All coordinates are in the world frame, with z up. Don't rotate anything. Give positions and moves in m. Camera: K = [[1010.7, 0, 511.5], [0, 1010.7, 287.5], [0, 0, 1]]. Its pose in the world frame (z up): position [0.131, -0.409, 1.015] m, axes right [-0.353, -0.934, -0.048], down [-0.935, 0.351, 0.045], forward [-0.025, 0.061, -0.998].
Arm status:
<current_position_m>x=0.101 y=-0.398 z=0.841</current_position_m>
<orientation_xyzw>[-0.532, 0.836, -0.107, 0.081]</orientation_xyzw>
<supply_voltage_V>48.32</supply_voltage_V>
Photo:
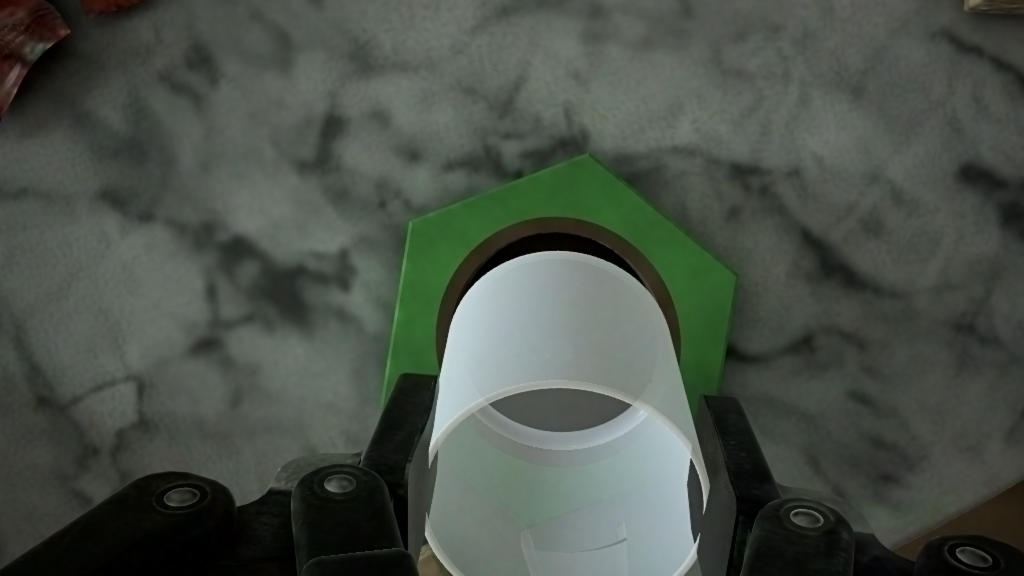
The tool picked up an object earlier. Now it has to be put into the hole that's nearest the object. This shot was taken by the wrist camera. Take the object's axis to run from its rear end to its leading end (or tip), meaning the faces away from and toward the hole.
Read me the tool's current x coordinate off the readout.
0.101 m
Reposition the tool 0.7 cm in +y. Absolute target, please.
x=0.101 y=-0.391 z=0.841
